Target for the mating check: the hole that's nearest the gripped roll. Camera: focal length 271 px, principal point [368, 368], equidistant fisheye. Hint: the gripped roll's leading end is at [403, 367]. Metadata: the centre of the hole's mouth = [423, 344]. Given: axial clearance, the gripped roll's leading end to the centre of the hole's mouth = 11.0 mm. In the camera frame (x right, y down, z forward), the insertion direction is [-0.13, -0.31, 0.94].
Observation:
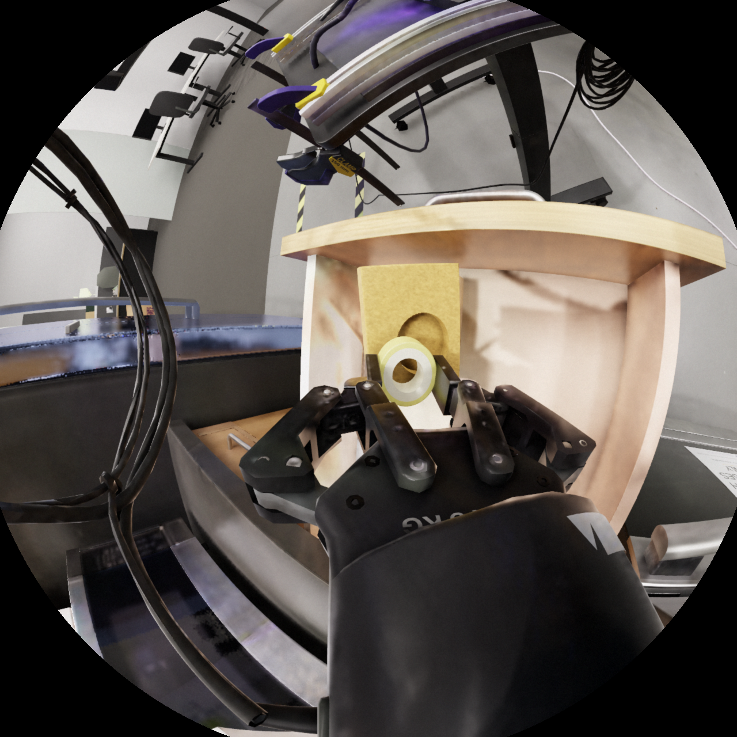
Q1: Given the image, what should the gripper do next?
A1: Swing the gripped roll's rear end 4.0° to the right, pivoting on its leading end. Shift the gripped roll 16.8 mm to the right and 12.1 mm toward the top of the picture. Then guide it straight in.
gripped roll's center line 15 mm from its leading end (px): [407, 375]
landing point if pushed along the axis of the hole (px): [398, 362]
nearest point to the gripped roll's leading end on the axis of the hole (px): [428, 348]
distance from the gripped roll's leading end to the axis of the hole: 20.7 mm
